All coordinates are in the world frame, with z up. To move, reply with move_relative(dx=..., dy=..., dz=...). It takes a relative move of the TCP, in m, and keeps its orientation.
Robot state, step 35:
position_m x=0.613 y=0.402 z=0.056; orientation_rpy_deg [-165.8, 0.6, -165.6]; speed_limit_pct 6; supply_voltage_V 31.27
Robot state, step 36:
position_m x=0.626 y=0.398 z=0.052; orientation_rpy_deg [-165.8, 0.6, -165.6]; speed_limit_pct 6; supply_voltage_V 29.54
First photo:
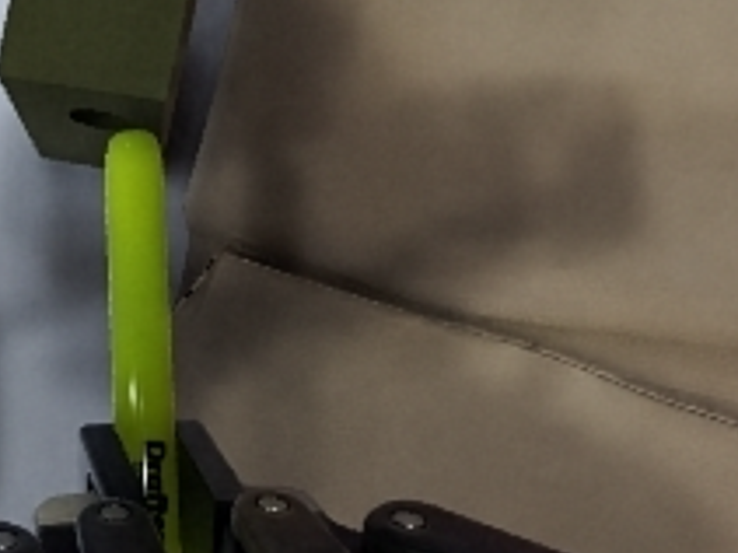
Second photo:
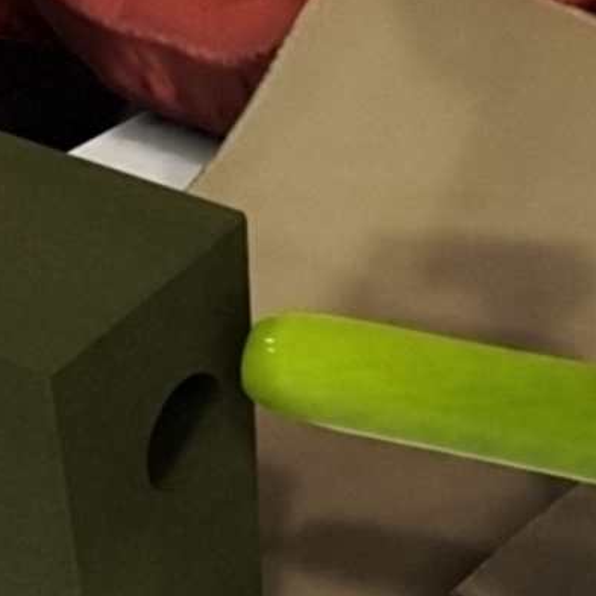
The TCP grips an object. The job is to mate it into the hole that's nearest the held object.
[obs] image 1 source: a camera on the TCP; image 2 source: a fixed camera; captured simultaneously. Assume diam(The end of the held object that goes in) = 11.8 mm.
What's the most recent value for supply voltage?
29.54 V

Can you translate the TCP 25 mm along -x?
move_relative(dx=-0.025, dy=0.000, dz=0.000)

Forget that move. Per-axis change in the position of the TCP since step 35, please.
x=0.013 y=-0.004 z=-0.004

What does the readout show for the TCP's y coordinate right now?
0.398 m
